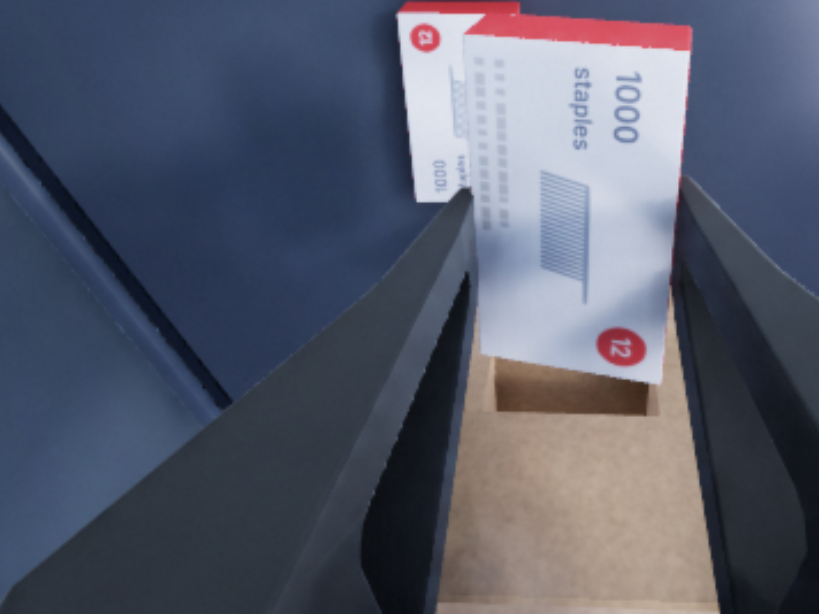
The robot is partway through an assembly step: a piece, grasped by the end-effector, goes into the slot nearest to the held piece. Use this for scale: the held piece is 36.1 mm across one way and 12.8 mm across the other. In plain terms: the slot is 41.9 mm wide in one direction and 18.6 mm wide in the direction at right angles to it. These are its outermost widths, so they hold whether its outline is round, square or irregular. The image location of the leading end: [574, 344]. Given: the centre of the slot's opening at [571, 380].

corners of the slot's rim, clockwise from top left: [492, 347], [651, 352], [660, 416], [482, 411]
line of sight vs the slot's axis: 41 deg
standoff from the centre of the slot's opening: 0.030 m
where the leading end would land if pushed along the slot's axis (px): [571, 448]
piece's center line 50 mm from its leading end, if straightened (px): [579, 125]
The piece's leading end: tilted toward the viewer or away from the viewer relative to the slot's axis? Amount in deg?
toward, 1 deg
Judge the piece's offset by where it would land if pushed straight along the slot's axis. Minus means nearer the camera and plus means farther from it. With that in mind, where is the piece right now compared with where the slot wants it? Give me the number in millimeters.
-18 mm
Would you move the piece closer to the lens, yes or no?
No
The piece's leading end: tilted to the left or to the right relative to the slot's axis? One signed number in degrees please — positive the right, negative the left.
0
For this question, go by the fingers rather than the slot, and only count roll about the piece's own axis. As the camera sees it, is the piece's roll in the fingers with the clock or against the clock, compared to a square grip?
with the clock
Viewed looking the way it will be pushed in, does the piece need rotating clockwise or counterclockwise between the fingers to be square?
counterclockwise
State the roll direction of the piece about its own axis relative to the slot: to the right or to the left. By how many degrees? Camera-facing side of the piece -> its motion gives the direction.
left, 10 deg
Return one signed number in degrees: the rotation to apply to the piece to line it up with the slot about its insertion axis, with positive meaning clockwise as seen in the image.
-10
